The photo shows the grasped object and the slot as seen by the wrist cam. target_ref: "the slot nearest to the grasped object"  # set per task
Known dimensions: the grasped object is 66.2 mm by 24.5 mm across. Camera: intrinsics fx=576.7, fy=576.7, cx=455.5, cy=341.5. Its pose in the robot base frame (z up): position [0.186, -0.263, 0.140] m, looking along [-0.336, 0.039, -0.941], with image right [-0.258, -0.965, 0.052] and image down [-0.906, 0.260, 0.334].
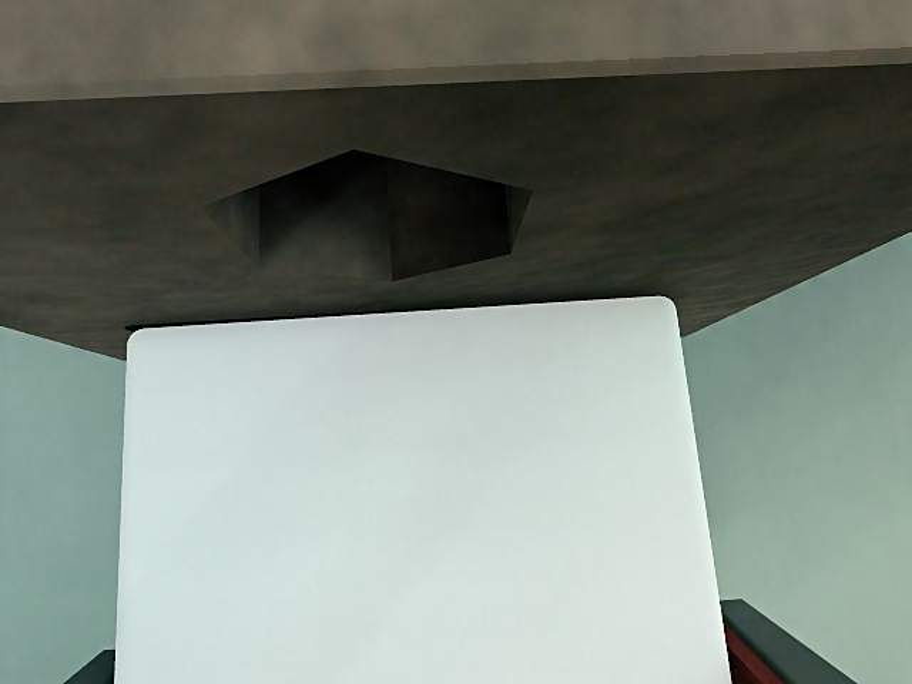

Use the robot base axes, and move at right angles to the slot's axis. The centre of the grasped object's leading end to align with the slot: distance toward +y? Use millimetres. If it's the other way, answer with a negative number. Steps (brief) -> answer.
Move to the right ≈ -0.6 mm, along [-0.24, -0.97, -0.04]
Move away from the viewer ≈ 3.0 mm, along [-0.48, 0.15, -0.86]
y: -0.6 × -0.97 + 3.0 × 0.15 = 1.0 mm
Answer: +1.0

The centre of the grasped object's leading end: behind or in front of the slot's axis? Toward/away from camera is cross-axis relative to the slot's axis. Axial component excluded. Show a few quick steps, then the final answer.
Leading end at x=410, y=330, slot at x=406, y=331
Gap along the axis ≈ 0.5 mm
Pushed straight in, it lands at x=410, y=326
Its miss has a component of 4.4 px toward the viewer
Scale that way ≈ 1.47 px/mm
Offset = 4.4 / 1.47 = 3.0 mm
Answer: in front

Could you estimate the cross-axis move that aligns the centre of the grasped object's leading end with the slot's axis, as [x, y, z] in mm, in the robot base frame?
[-1.3, 1.0, -2.6]

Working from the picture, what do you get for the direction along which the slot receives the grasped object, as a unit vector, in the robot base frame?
[0.84, -0.19, -0.50]

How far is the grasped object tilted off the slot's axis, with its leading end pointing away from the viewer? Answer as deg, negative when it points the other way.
0

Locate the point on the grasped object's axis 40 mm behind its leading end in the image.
x=428, y=639

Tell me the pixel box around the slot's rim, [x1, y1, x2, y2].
[116, 294, 673, 359]

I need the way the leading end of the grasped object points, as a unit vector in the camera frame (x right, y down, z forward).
[-0.07, -0.98, 0.19]

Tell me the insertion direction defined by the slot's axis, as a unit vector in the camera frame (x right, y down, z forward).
[-0.07, -0.98, 0.18]
